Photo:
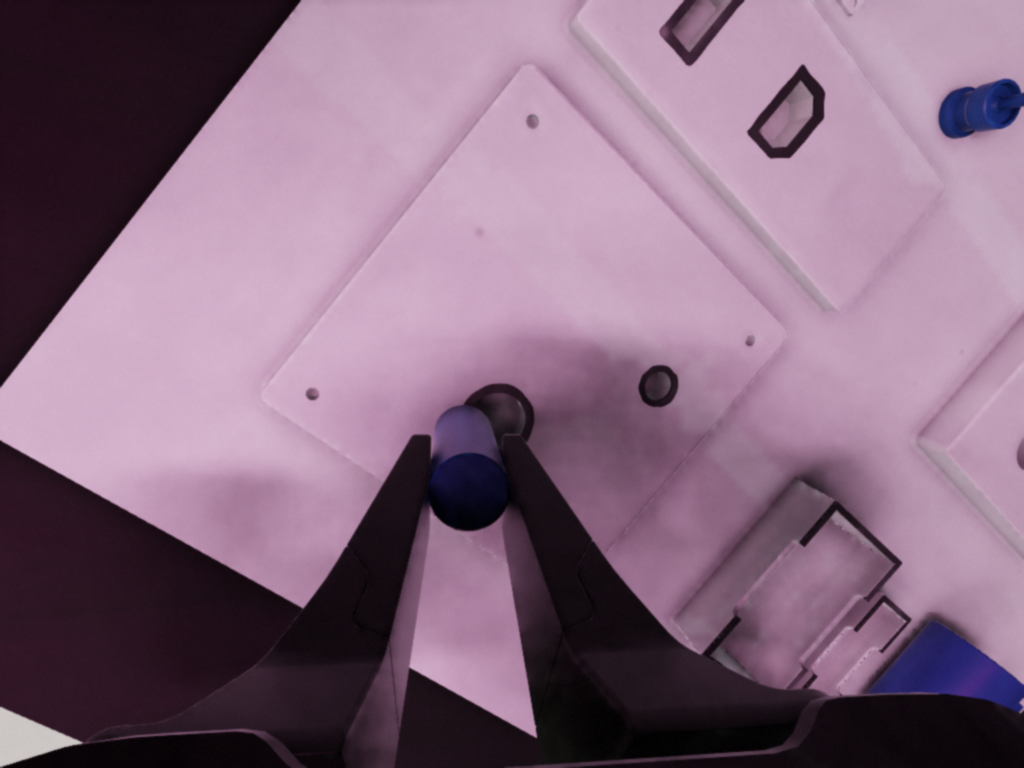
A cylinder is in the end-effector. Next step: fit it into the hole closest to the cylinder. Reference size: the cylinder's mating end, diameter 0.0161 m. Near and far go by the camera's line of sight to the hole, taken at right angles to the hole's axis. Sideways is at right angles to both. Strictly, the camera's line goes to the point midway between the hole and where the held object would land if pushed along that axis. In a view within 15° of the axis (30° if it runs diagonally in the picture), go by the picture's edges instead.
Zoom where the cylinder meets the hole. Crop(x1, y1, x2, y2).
crop(340, 350, 550, 560)
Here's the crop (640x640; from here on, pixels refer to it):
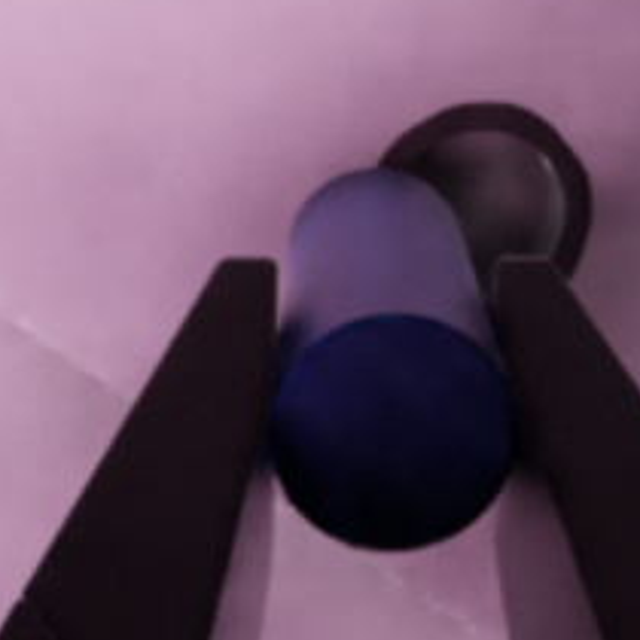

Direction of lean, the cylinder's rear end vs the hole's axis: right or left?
left

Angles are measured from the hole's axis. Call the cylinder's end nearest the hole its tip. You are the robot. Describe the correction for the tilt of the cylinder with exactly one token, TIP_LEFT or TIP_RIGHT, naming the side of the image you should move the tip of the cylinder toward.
TIP_LEFT

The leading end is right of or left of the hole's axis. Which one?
left

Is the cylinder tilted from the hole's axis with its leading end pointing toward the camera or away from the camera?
away

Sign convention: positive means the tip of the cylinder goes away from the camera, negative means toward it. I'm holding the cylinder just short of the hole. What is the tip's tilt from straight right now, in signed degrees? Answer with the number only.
8

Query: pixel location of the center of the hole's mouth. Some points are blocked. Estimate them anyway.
(478, 219)

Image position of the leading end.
(375, 253)

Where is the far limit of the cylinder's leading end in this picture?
(415, 328)

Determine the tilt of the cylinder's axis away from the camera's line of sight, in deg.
13°

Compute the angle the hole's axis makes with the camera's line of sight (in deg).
21°

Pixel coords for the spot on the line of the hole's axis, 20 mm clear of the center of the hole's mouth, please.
(524, 291)

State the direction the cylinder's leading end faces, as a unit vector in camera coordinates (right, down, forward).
[-0.10, -0.15, 0.98]

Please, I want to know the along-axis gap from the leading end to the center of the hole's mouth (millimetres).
2 mm

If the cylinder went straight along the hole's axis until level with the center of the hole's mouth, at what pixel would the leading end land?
(372, 247)
